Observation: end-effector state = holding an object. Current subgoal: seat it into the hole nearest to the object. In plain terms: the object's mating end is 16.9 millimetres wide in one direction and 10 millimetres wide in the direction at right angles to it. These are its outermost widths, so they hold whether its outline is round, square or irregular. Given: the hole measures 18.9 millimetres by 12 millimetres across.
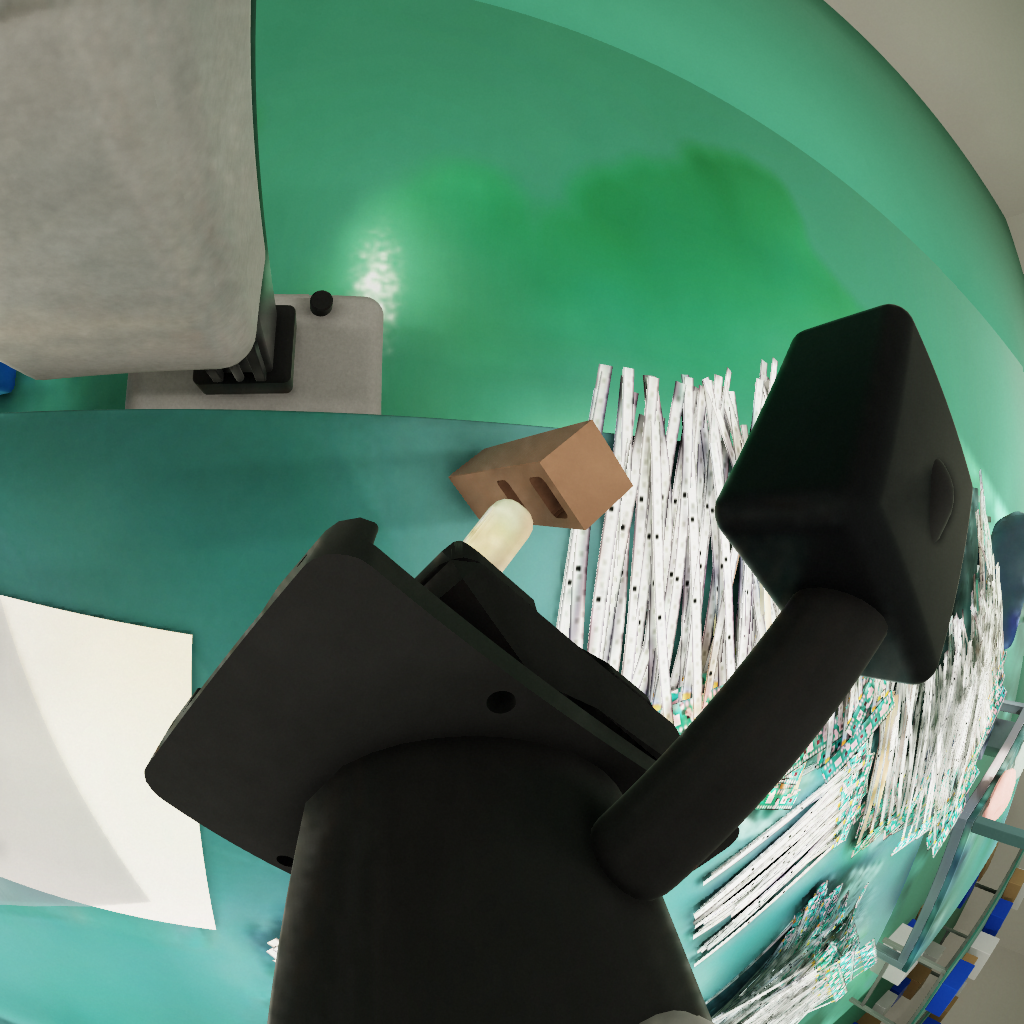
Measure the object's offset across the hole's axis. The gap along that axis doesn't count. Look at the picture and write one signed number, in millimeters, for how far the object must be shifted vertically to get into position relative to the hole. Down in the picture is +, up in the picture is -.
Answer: +3.8 mm
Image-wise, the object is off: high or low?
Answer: High
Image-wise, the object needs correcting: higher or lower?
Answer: Lower
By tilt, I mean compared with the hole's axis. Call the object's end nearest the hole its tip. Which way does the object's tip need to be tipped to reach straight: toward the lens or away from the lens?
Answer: Away from the lens, by 3°.
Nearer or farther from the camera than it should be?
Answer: nearer
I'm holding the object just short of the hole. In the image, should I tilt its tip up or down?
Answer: Down
